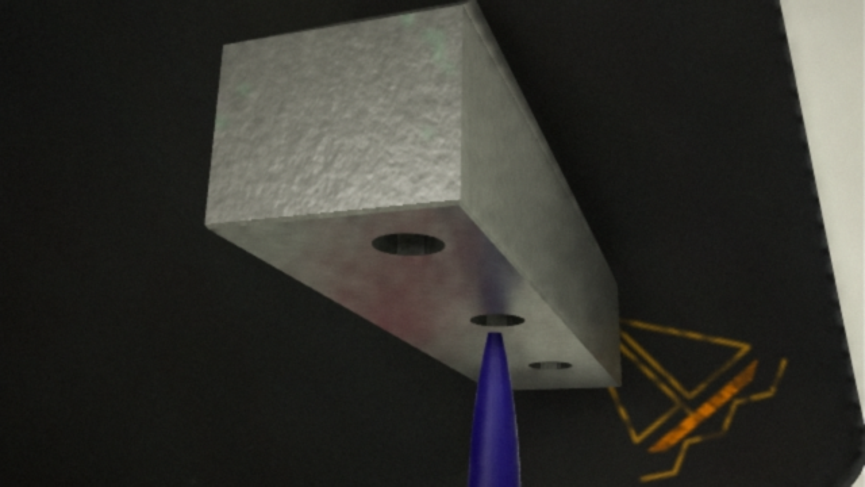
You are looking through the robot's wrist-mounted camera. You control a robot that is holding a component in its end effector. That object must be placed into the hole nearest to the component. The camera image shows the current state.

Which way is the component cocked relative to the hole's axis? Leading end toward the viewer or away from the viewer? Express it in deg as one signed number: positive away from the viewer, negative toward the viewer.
-8
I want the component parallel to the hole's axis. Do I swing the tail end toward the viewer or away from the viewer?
Toward
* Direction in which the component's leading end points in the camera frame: [0.02, -0.99, 0.17]
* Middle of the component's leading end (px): x=494, y=332
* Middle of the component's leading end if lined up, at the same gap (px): x=497, y=328
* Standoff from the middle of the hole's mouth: 1 mm
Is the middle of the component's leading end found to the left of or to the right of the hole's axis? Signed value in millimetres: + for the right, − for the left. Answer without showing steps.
0
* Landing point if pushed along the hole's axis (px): x=494, y=325
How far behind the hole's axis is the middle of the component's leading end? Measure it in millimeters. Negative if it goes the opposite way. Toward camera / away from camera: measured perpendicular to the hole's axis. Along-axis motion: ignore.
4
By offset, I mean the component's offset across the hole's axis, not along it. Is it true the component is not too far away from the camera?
No
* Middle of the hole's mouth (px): x=497, y=320
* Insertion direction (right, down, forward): [0.02, -0.95, 0.31]
